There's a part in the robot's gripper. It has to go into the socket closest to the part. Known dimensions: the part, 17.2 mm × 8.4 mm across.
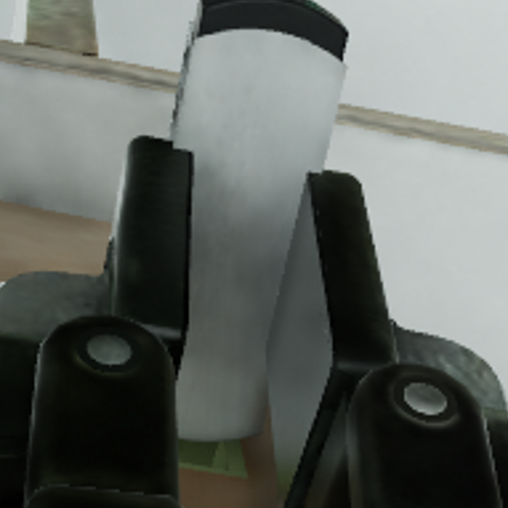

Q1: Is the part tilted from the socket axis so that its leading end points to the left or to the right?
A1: right
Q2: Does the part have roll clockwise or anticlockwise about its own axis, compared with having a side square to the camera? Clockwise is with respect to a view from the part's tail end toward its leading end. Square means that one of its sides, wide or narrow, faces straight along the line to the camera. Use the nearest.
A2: anticlockwise
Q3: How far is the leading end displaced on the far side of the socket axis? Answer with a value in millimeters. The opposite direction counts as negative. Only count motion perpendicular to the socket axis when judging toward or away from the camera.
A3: 2.3
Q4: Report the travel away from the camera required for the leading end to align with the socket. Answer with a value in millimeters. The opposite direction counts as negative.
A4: -2.3
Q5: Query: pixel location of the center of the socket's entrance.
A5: (154, 438)
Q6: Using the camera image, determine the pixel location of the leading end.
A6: (186, 435)
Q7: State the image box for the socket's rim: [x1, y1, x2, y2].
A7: [81, 408, 228, 470]
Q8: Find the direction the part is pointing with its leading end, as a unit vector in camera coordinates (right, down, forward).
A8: [-0.19, 0.90, 0.39]
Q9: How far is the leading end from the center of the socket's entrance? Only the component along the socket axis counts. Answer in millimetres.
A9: 0.4 mm
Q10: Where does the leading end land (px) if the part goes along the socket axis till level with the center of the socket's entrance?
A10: (185, 438)
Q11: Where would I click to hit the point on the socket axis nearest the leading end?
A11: (154, 435)
